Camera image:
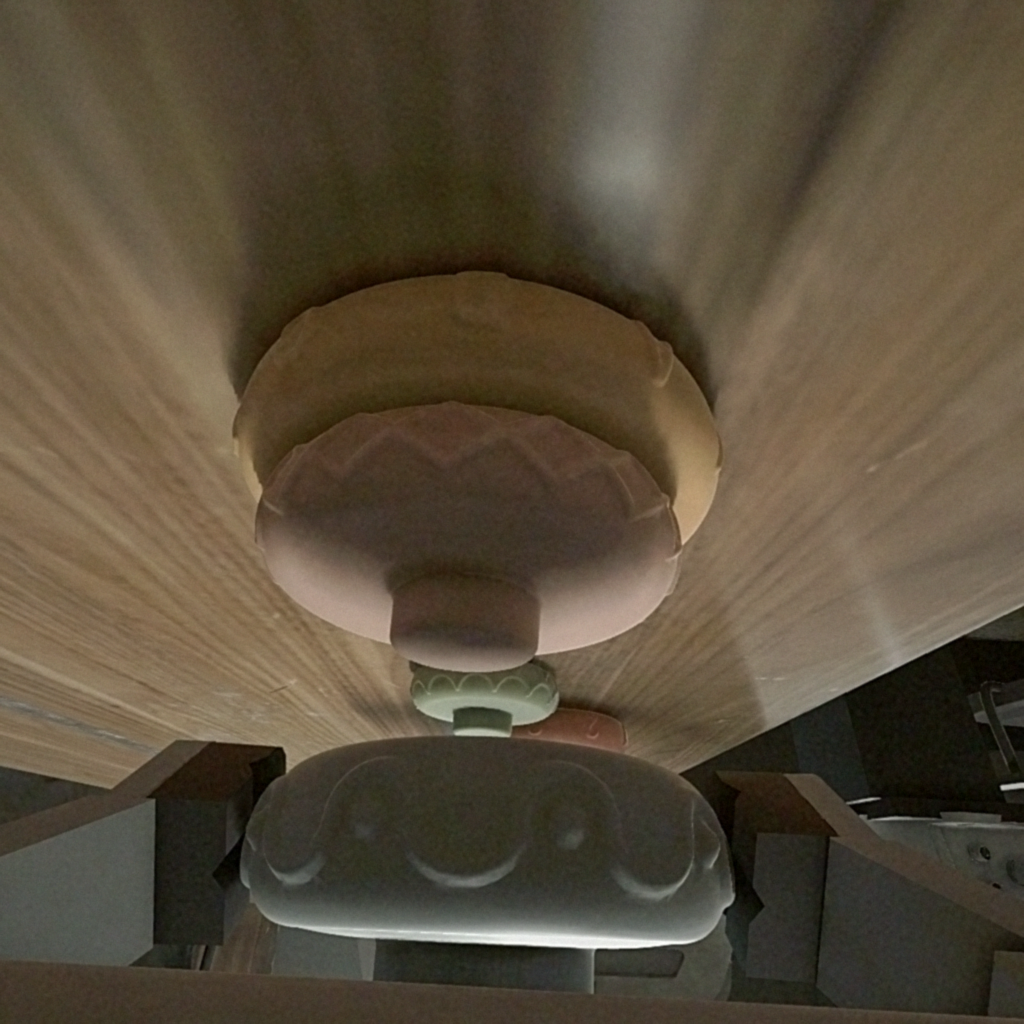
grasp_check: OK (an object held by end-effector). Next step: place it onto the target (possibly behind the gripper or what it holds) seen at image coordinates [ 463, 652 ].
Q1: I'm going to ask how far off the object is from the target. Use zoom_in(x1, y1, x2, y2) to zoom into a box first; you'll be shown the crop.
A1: zoom_in(220, 444, 800, 1024)
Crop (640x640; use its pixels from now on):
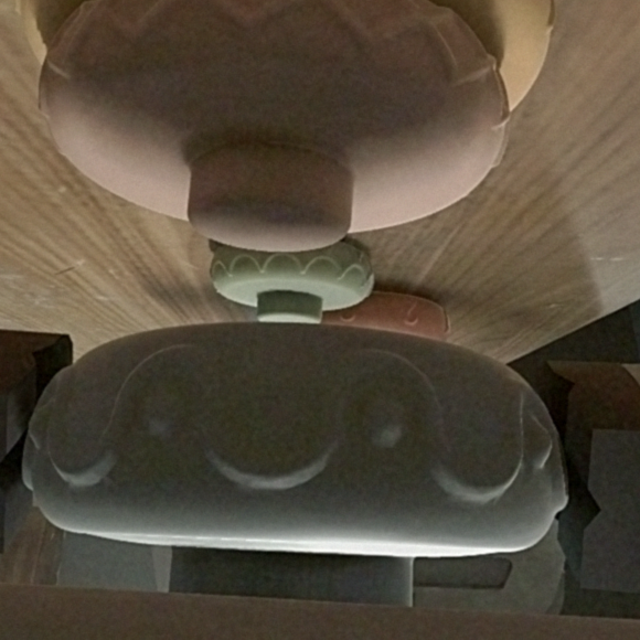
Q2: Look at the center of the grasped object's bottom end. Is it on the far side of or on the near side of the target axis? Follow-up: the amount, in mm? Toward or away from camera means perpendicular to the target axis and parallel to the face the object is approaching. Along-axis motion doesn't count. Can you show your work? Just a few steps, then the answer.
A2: Leading end at (301, 375), target at (268, 230)
Gap along the axis ≈ 21.2 mm
Pushed straight on, it lands at (310, 216)
Its miss has a component of 15.8 px to the near side
Scale that way ≈ 2.15 px/mm
Offset = 15.8 / 2.15 = 7.3 mm
=> 7.3 mm to the near side
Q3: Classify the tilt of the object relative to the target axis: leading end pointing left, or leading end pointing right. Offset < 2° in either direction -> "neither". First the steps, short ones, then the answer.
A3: Leading end at (301, 375)
20 mm back along its center line: (291, 572)
If it were straight, that would be at (290, 571)
The difference has a component of 0.3 px right
At about 8.97 px/mm, that's 0.3 / 8.97 = 0.0 mm
Its tail end leans asin(0.0 / 20) = 0° that way
=> neither
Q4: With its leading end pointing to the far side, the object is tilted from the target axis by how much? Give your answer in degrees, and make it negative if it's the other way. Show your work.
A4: If it were straight, the object would be seen about 84° from end-on
It's seen about 79° from end-on
Its tail end leans 84 - 79 = 5° to the near side, so its leading end points to the far side
=> +5
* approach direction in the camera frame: [0.04, -0.85, 0.53]
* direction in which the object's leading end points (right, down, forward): [0.04, -0.80, 0.60]
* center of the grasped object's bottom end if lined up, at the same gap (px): (255, 379)
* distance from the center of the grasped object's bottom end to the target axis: 9.6 mm
